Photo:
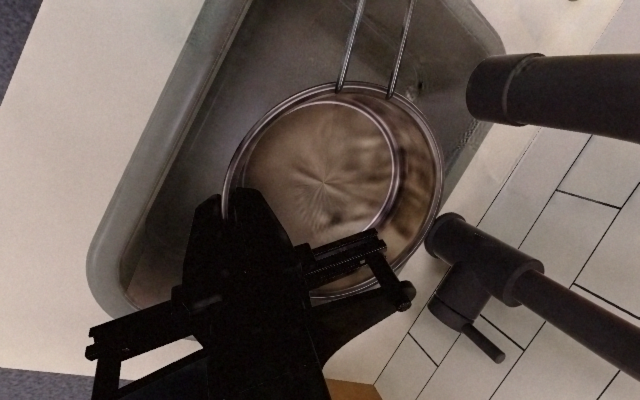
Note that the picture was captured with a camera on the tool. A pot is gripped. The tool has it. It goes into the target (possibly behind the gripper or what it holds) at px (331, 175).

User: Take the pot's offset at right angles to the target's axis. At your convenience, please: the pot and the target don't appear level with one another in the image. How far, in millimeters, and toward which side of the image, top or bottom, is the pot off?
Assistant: Toward the top, 3 mm
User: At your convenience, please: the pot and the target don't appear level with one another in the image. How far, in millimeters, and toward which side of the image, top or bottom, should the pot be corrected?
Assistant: Toward the bottom, 3 mm
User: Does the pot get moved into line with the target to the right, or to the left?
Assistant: right
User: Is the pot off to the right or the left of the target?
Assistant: It's off to the left.
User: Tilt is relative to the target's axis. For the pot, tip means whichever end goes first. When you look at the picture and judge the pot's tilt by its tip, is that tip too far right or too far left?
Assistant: The tip is too far right.
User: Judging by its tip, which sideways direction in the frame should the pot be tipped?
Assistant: Left
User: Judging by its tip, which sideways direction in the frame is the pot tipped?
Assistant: Right
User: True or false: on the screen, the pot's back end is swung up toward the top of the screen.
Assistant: False
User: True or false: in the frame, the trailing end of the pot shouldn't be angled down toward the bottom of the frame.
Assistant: True
